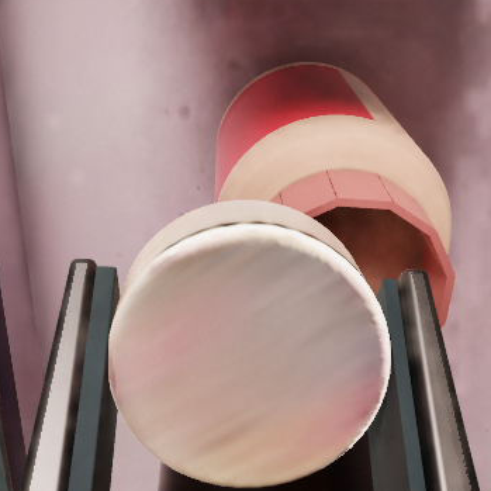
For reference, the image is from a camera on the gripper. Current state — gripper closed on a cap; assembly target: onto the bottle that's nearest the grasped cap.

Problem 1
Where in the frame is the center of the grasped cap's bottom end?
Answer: [243, 317]
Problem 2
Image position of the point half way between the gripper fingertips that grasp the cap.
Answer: [244, 304]
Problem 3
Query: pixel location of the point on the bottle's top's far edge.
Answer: [364, 378]
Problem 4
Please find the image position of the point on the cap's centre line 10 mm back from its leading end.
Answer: [245, 342]
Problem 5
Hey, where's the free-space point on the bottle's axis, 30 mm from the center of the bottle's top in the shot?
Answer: [384, 393]
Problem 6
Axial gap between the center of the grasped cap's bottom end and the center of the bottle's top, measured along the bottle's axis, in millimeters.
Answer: 6.0 mm
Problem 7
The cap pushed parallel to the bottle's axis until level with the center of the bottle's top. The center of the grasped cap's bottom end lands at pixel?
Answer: [242, 300]
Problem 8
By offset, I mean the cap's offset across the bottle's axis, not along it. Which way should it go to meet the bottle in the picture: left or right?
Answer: Right
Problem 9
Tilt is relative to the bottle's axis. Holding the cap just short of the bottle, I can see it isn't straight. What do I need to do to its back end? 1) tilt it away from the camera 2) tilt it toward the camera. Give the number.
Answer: 1
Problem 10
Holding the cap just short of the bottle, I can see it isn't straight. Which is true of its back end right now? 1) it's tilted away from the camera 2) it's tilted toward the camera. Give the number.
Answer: 2
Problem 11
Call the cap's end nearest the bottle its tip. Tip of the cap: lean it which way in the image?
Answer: Right
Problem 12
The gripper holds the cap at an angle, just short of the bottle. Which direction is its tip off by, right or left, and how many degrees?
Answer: Left, 2 degrees
